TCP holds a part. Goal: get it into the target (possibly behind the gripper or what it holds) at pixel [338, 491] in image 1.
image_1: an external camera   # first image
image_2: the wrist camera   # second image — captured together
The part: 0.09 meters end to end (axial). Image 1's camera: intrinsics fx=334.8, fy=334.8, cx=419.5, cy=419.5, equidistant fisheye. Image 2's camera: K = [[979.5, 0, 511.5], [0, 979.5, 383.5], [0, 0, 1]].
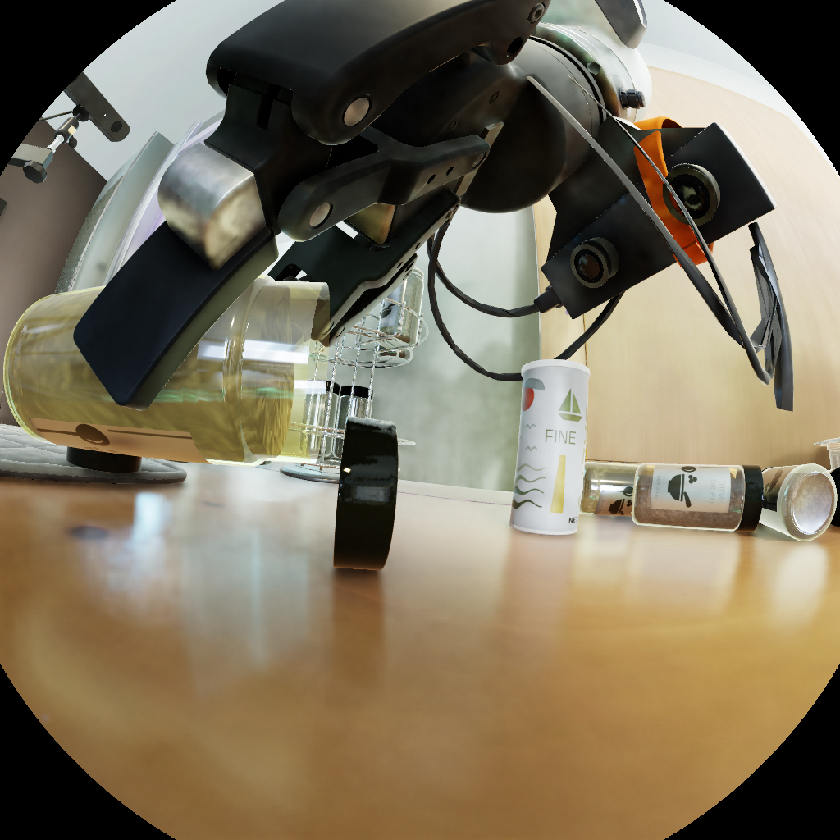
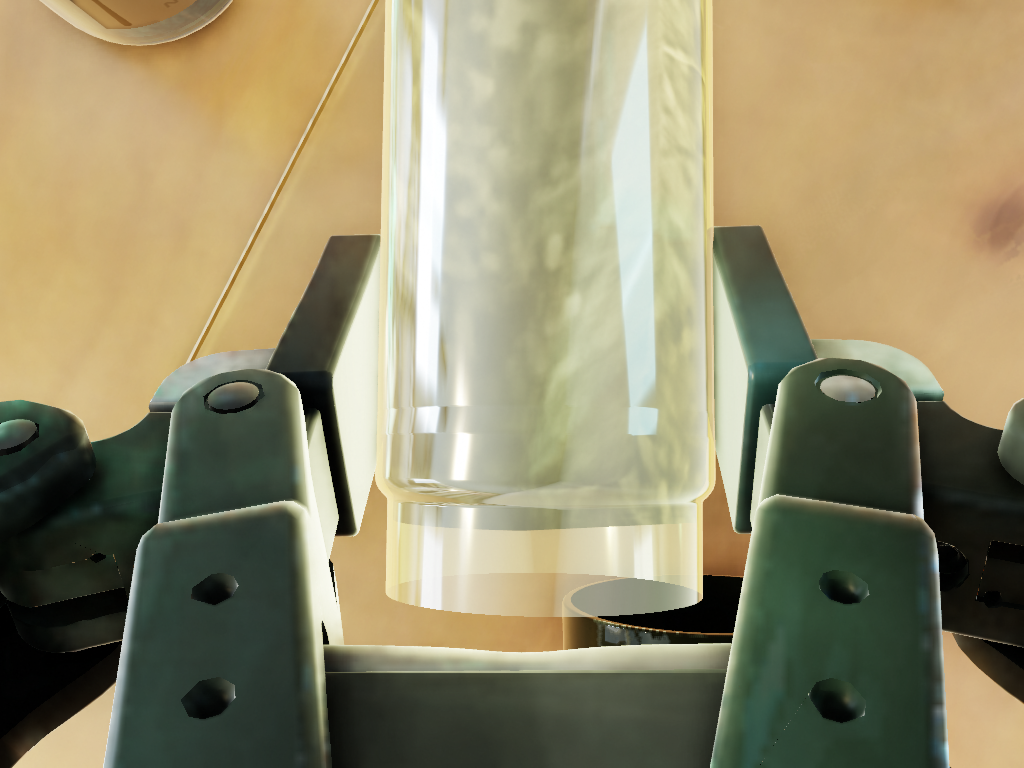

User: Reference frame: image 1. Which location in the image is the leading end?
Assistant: (319, 373)

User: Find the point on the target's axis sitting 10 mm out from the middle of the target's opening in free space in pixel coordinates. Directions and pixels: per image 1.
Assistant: (304, 487)

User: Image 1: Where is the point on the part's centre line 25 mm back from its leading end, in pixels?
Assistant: (216, 369)

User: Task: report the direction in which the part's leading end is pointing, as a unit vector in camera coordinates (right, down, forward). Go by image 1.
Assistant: [0.98, 0.05, 0.20]

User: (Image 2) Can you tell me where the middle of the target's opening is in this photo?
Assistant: (704, 600)

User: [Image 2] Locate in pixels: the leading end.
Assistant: (543, 591)

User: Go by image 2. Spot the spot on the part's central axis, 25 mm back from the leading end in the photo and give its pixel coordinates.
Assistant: (544, 395)

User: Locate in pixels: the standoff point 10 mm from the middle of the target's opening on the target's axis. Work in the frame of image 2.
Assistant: (704, 535)

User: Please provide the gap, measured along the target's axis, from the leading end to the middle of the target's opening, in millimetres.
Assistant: 7.0

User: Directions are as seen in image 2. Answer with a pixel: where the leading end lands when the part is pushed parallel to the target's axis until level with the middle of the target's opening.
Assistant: (543, 646)

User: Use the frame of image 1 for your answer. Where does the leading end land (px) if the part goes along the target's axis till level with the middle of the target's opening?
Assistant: (351, 377)

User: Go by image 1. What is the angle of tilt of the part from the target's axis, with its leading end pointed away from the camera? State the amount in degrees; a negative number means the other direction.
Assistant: -0.8

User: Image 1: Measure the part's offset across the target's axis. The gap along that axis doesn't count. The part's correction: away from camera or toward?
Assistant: Away from the camera.

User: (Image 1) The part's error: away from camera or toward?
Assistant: Toward the camera.

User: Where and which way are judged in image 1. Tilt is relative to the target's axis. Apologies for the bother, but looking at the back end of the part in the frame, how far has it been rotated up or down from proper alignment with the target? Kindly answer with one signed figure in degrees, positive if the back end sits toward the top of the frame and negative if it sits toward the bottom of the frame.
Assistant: -3.9°

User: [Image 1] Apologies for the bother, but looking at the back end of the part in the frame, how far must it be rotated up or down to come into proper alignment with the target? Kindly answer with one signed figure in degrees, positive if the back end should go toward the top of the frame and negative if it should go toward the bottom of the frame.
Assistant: +3.9°

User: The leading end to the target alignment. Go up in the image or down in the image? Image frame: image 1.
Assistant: Down

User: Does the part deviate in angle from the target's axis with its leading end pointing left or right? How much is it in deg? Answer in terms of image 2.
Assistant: 0.6 deg left
